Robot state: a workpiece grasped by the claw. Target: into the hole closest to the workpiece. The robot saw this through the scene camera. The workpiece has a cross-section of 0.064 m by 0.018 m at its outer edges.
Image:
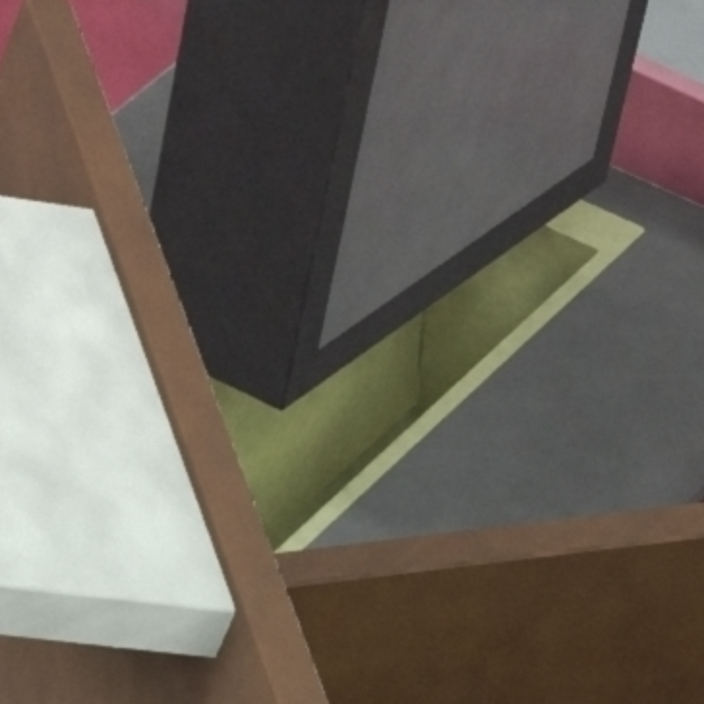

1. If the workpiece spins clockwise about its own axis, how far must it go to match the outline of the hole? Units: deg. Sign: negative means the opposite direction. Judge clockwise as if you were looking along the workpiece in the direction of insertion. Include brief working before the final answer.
Across its lower end, its midline runs from (300, 221) to (451, 293)
Matched to the hole, that would run from (301, 220) to (450, 293)
So it's rolled about 1° anticlockwise
So: 1
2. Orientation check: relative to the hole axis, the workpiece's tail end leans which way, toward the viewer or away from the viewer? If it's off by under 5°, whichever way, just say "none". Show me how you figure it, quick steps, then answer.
Lower end at (375, 257)
20 mm back along its center line: (412, 82)
If it were straight, that would be at (389, 93)
The difference has a component of 15.6 px away from the viewer
At about 6.02 px/mm, that's 15.6 / 6.02 = 2.6 mm
Its tail end leans asin(2.6 / 20) = 7° that way, so its lower end points toward the viewer
So: Away
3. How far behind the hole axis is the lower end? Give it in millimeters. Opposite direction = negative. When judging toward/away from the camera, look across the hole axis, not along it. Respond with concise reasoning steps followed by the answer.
Lower end at (375, 257), hole at (344, 369)
Gap along the axis ≈ 12.7 mm
Pushed straight in, it lands at (366, 356)
Its miss has a component of 15.2 px away from the viewer
Scale that way ≈ 6.17 px/mm
Offset = 15.2 / 6.17 = 2.5 mm
So: 2.5
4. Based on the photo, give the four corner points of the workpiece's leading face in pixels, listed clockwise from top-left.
(125, 336), (460, 116), (606, 183), (281, 413)
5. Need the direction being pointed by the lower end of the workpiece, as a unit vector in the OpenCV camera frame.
[-0.18, 0.80, 0.57]
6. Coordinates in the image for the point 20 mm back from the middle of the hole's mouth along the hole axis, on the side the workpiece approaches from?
(357, 211)
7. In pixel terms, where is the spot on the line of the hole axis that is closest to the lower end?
(352, 270)
